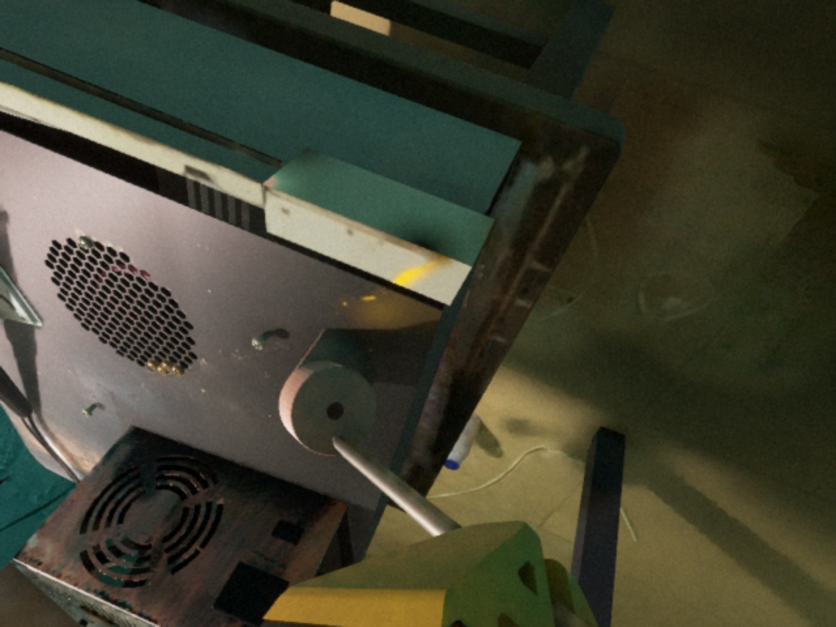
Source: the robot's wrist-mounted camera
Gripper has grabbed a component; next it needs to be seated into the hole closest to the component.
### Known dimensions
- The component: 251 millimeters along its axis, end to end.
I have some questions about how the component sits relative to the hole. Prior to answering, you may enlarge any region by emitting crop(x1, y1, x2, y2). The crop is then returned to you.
crop(280, 360, 420, 500)
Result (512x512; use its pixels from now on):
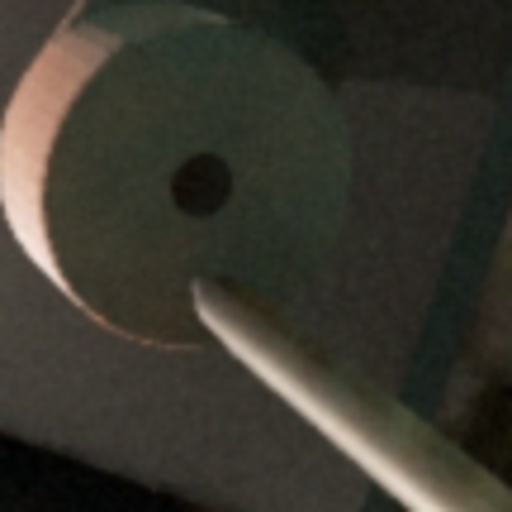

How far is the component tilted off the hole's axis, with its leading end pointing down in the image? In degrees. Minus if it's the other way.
-1.2

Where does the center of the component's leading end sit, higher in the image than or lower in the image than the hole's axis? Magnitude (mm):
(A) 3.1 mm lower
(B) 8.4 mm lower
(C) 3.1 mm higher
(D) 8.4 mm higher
B

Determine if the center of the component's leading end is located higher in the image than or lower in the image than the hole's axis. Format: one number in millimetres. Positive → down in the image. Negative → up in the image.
8.4
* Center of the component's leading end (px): (199,283)
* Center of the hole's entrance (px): (202,185)
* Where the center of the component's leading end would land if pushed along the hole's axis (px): (193,278)
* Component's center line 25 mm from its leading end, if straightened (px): (294,357)
